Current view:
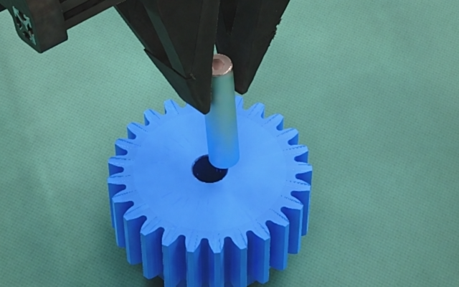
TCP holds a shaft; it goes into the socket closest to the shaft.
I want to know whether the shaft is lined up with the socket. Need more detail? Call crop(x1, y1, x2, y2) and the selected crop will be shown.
crop(150, 30, 310, 190)
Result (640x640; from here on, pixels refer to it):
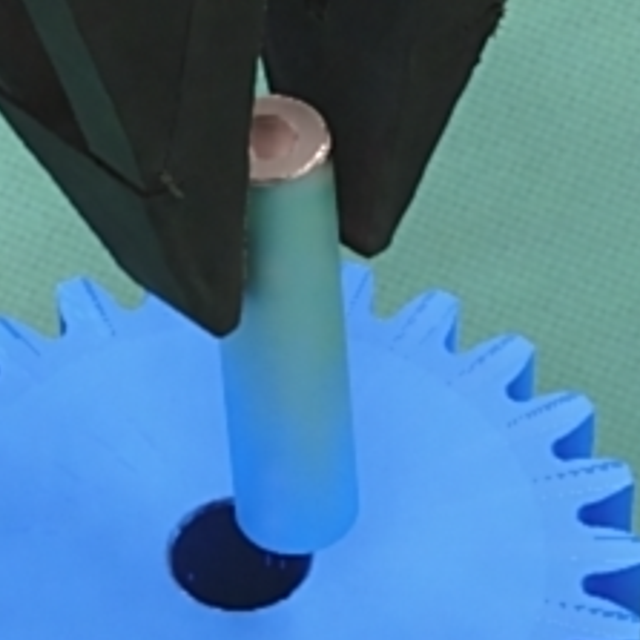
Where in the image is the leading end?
(297, 511)
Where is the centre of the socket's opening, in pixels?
(239, 554)
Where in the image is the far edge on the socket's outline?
(239, 500)
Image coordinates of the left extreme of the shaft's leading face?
(236, 514)
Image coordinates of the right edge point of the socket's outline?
(308, 553)
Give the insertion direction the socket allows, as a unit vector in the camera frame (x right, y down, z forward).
[0.00, 0.64, 0.77]
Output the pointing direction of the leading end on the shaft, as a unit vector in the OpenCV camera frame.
[0.06, 0.68, 0.73]
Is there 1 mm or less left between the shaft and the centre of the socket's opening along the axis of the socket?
no
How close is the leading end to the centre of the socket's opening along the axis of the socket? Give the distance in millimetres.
10.9 mm
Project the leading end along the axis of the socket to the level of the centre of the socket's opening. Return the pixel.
(298, 581)
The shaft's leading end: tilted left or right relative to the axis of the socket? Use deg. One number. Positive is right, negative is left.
3
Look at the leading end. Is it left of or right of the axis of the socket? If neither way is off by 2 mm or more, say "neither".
right
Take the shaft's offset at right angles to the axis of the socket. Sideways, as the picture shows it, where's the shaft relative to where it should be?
Too far right
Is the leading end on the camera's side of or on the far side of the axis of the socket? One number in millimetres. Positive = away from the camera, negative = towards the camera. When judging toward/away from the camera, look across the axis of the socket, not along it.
-3.5
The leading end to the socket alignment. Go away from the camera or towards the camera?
away
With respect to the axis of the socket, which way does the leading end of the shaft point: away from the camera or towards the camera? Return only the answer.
towards
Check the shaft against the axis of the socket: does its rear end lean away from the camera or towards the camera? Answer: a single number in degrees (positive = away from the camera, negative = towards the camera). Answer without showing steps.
3
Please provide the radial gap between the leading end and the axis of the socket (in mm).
6.7 mm
